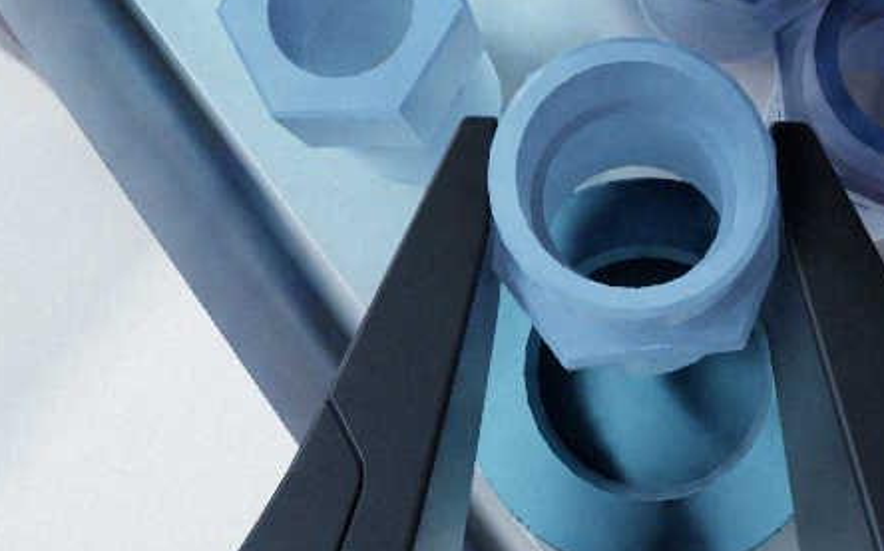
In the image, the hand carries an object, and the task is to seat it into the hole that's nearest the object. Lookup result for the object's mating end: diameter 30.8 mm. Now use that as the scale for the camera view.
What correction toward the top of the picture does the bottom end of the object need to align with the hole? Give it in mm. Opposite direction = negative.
-14.5
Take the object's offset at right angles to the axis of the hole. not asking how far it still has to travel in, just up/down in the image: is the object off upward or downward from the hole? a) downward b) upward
b
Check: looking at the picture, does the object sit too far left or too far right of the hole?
Too far left
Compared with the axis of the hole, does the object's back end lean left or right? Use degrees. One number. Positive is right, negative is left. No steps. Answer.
0.9
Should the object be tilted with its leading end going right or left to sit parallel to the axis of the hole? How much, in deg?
Right, 0.9°
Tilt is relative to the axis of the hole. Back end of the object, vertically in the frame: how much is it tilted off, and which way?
2.3°, up
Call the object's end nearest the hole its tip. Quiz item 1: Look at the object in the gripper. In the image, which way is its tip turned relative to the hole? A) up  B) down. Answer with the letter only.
B
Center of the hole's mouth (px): (646, 369)
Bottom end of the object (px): (637, 256)
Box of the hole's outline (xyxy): [525, 245, 772, 500]
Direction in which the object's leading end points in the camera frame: [0.10, 0.30, 0.95]
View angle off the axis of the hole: 1.1°
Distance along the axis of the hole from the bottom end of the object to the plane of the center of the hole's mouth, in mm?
Can't tell exactly from nearly end-on: roughly 1 to 19 mm. A side view would help.
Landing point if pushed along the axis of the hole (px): (638, 262)
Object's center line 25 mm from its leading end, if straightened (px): (631, 235)
